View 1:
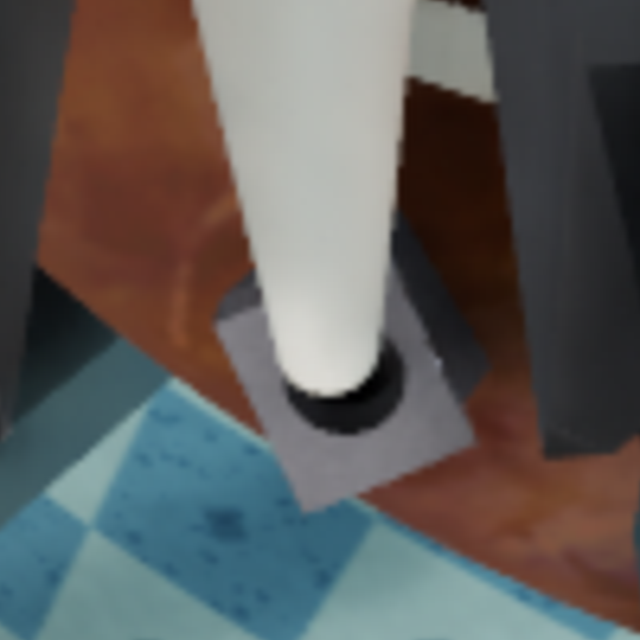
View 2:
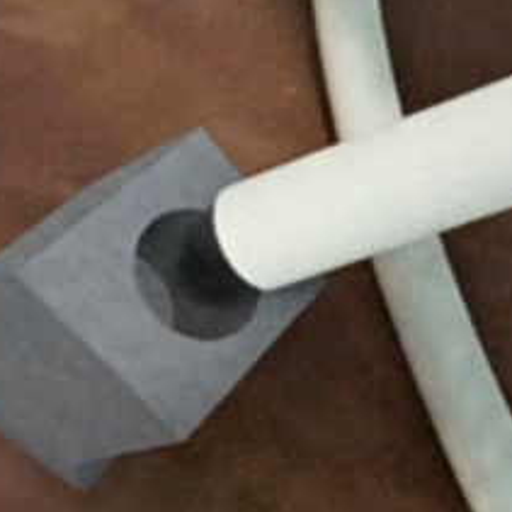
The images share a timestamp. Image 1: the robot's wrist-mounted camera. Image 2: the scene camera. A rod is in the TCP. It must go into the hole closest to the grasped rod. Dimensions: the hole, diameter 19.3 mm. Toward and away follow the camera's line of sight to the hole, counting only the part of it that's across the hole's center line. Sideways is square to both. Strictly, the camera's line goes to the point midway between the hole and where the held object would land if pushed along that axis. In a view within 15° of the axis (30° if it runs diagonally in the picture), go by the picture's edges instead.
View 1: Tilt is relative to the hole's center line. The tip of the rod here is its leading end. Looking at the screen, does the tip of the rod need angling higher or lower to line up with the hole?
Higher
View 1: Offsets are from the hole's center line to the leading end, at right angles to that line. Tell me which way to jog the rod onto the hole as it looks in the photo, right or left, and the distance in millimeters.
Right, 2.7 millimeters
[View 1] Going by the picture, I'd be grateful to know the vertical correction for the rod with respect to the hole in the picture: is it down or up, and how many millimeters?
Down, 6.4 mm
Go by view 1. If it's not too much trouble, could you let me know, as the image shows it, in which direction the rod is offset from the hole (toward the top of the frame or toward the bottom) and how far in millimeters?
Toward the top of the frame, 6.4 mm
